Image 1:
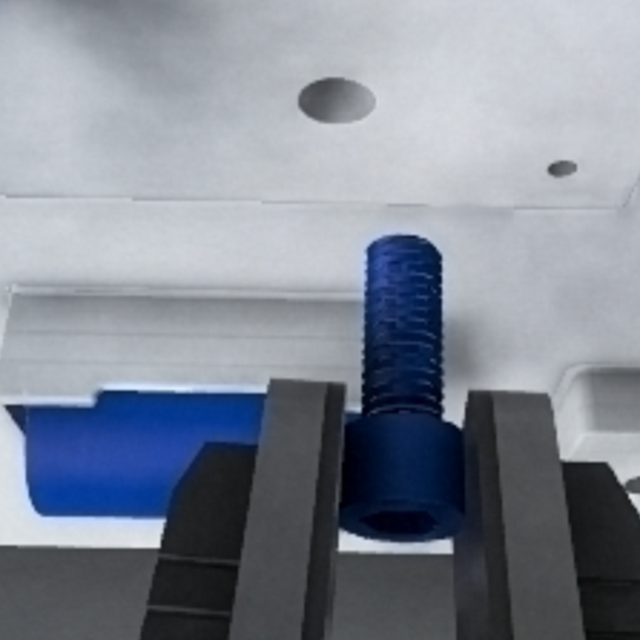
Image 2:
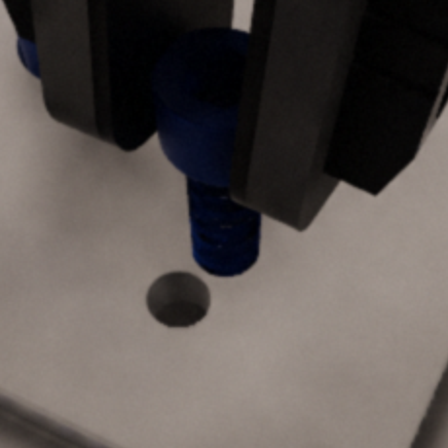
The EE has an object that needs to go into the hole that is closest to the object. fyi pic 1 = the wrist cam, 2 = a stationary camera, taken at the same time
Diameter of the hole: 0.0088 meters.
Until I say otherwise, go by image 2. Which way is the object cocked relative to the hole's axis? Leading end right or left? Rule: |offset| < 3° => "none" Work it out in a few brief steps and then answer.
Leading end at (226, 250)
20 mm back along its center line: (224, 138)
If it were straight, that would be at (225, 146)
The difference has a component of 0.5 px left
At about 10.34 px/mm, that's 0.5 / 10.34 = 0.0 mm
Its tail end leans asin(0.0 / 20) = 0° that way
Final answer: none
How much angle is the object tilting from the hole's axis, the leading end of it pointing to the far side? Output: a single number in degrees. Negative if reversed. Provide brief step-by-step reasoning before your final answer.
Leading end at (226, 250)
20 mm back along its center line: (224, 138)
If it were straight, that would be at (225, 146)
The difference has a component of 8.3 px to the far side
At about 8.38 px/mm, that's 8.3 / 8.38 = 1.0 mm
Its tail end leans asin(1.0 / 20) = 3° that way, so its leading end points to the near side
Final answer: -3
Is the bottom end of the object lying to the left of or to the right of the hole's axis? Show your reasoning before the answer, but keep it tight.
Leading end at (226, 250), hole at (179, 298)
Gap along the axis ≈ 20.0 mm
Pushed straight in, it lands at (226, 319)
Its miss has a component of 45.8 px right
Scale that way ≈ 7.04 px/mm
Offset = 45.8 / 7.04 = 6.5 mm
Final answer: Right
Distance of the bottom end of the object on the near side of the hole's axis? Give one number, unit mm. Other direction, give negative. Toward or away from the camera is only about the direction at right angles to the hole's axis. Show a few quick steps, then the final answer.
Image 2: leading end at (226, 250), hole at (179, 298)
Image 1: leading end at (404, 253), hole at (337, 102)
Let g be the gap along the axis, d the offset away from image 2's camera, and s the offset to the right in image 2
s ≈ 6.5 mm
In image 2 it looks 5.3 mm out along the axis: 0.45 g + 0.89 d - 0.06 s = 5.3
In image 1 it looks 15.8 mm out along the axis: 0.8 g - 0.5 d - 0.32 s = 15.8
Solving: g = 20.0 mm, d = -3.7 mm
Final answer: 3.7
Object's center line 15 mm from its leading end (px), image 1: (402, 385)
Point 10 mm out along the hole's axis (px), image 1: (335, 174)
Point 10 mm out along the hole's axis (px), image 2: (174, 265)
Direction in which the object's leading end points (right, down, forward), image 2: [-0.16, 0.43, 0.89]
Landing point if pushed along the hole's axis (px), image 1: (401, 102)
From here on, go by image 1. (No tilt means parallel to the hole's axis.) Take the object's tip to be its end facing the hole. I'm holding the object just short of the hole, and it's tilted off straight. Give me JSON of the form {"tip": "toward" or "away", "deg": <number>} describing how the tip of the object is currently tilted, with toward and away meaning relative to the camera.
{"tip": "away", "deg": 2}
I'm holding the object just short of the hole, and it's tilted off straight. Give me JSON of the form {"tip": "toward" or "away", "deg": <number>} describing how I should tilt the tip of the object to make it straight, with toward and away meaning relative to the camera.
{"tip": "toward", "deg": 2}
